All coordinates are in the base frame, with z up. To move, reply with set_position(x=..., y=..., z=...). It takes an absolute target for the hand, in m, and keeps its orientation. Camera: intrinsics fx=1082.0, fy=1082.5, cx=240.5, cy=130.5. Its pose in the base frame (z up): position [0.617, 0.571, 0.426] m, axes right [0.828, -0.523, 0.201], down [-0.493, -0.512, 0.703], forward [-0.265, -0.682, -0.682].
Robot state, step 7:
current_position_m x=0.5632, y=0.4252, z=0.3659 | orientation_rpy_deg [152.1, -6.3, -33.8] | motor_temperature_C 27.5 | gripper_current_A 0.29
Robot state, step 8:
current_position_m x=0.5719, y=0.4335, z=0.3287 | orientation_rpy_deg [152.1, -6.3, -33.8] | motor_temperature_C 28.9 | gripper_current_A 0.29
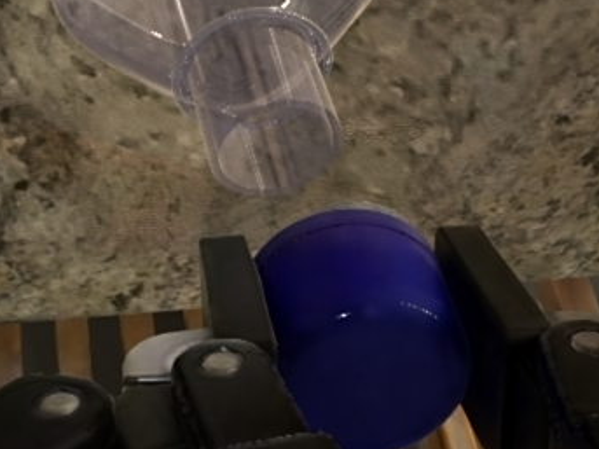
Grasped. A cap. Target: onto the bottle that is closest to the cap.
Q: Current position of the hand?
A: x=0.5719, y=0.4335, z=0.3287

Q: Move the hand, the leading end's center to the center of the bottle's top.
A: set_position(x=0.5669, y=0.4281, z=0.2909)

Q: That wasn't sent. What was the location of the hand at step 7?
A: x=0.5632, y=0.4252, z=0.3659
